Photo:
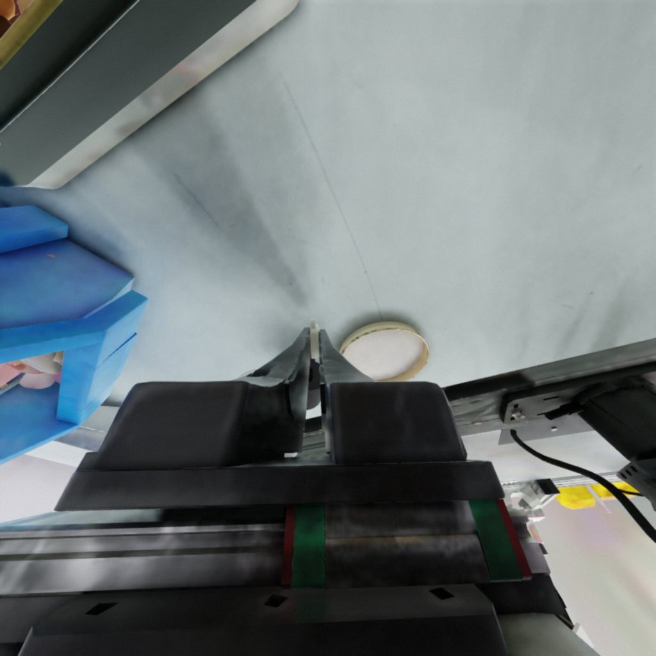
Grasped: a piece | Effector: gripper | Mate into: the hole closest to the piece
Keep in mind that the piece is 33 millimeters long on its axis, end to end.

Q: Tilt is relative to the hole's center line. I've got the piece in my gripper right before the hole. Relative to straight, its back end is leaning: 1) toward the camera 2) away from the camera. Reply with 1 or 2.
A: 2

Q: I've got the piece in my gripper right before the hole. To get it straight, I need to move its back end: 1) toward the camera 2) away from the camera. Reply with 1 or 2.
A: 1

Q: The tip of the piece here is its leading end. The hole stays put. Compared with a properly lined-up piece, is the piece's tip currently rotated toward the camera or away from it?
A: The tip is rotated 8° toward the camera.

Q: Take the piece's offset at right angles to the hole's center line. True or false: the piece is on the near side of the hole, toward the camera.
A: False

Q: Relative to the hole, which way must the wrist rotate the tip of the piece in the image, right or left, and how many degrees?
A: Left, 9 degrees

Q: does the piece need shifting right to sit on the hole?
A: no

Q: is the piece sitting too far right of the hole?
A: yes
